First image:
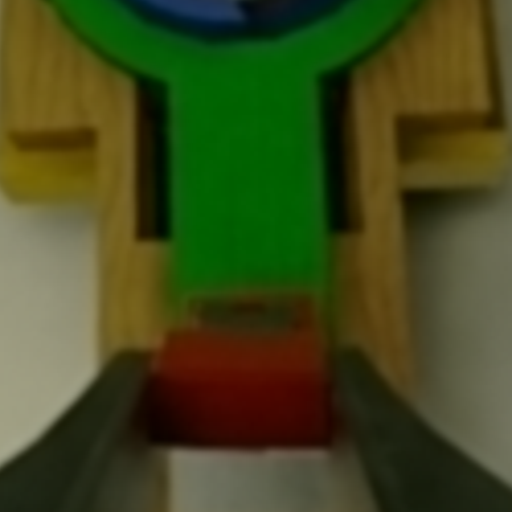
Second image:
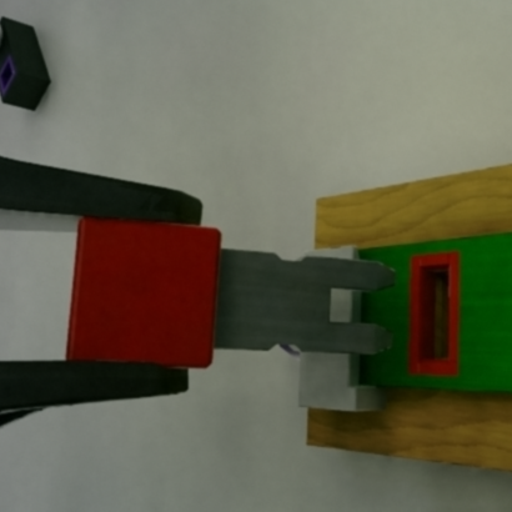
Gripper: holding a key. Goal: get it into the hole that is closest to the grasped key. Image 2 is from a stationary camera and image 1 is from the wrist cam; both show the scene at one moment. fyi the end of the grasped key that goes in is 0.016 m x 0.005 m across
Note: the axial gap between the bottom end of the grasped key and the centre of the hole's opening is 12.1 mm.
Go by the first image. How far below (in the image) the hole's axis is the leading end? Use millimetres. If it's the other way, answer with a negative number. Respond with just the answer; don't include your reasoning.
-0.3
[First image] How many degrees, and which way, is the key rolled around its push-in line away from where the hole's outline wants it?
3° clockwise.
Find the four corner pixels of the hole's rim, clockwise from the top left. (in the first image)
(201, 309), (301, 305), (303, 342), (202, 346)
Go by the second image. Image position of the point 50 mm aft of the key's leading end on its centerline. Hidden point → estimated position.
(87, 291)
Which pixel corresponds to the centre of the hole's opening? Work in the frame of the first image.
(251, 325)
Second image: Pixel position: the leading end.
(392, 308)
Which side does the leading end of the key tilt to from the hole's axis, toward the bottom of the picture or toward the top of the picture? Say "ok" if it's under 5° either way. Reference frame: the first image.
up
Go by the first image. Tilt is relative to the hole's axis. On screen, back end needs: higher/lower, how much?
Higher, 25°
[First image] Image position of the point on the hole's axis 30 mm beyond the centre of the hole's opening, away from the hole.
(245, 287)
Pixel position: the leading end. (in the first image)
(249, 310)
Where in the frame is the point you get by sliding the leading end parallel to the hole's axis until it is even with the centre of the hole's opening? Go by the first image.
(251, 324)
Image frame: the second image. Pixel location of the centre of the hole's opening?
(433, 313)
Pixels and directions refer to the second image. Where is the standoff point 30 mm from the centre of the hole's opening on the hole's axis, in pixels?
(315, 302)
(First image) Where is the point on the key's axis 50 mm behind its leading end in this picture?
(240, 408)
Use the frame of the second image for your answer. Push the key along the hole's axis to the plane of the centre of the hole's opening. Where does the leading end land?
(434, 312)
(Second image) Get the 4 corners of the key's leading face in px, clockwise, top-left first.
(390, 268), (397, 267), (393, 350), (386, 349)
